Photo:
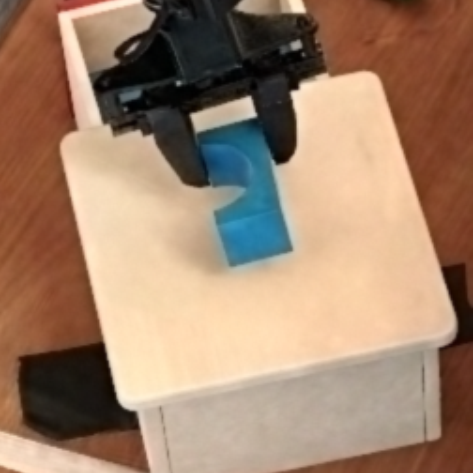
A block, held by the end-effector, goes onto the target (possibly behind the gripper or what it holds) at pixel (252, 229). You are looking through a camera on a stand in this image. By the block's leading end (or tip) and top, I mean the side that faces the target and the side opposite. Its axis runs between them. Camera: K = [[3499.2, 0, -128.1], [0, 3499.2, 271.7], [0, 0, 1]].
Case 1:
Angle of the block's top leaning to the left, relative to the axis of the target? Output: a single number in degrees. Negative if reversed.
7.6

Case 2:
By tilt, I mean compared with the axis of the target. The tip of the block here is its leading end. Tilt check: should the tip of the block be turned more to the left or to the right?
left

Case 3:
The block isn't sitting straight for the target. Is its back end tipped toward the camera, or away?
Away

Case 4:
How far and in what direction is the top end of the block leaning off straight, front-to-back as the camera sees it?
8.5° away from the camera

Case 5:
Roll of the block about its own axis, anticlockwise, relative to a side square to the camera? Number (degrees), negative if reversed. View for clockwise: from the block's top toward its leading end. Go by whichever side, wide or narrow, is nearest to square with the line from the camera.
-3.0

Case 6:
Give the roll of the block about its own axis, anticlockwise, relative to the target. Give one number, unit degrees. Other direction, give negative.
-1.9

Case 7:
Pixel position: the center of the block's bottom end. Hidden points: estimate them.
(251,212)

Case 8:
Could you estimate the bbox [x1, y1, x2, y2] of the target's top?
[57, 64, 459, 403]

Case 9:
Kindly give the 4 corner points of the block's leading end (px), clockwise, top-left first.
(209,174), (271,158), (294,251), (229,268)

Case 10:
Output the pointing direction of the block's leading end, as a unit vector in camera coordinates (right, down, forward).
[0.28, 0.65, 0.70]

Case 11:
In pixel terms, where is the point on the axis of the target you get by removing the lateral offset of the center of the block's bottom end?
(250,210)

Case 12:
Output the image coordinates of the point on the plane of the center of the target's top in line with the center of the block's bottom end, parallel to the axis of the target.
(253,231)

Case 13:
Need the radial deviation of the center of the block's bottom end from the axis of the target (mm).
1
